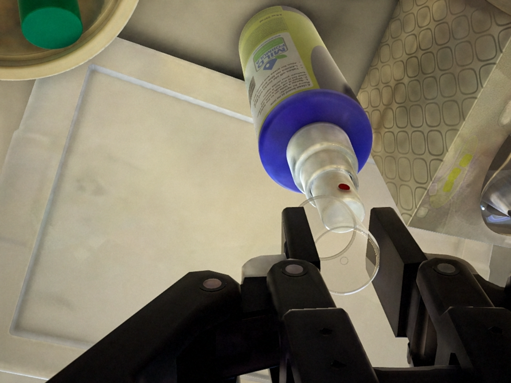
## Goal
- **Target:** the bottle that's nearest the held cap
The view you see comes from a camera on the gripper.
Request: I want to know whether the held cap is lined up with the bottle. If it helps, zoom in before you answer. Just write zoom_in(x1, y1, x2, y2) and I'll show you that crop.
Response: zoom_in(190, 123, 450, 383)
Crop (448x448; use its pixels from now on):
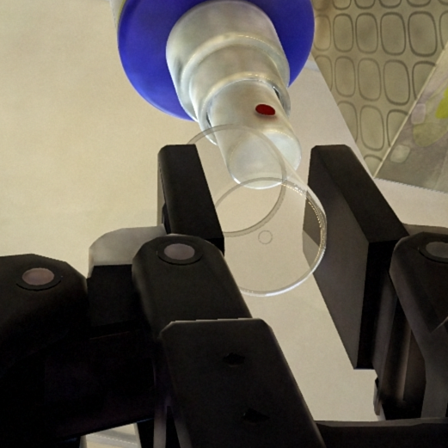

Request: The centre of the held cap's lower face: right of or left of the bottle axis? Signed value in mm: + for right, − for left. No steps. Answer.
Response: -8

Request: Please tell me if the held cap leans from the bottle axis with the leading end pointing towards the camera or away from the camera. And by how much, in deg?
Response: away, 22.0°

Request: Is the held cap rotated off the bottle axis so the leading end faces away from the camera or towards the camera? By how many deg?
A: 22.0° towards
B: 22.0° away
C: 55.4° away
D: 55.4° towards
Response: B

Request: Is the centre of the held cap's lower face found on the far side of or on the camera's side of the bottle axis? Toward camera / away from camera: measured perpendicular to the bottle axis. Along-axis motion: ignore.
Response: camera's side
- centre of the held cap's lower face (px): (229, 180)
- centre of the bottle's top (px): (265, 160)
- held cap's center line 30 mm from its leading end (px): (257, 224)
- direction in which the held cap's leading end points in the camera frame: [-0.04, -0.19, 0.98]
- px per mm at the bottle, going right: 4.8
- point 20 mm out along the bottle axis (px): (288, 221)
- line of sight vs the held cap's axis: 17.1°
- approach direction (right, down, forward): [-0.09, -0.54, 0.83]
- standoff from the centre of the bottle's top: 9 mm
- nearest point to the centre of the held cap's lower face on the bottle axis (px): (275, 187)
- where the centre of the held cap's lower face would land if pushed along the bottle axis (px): (220, 154)
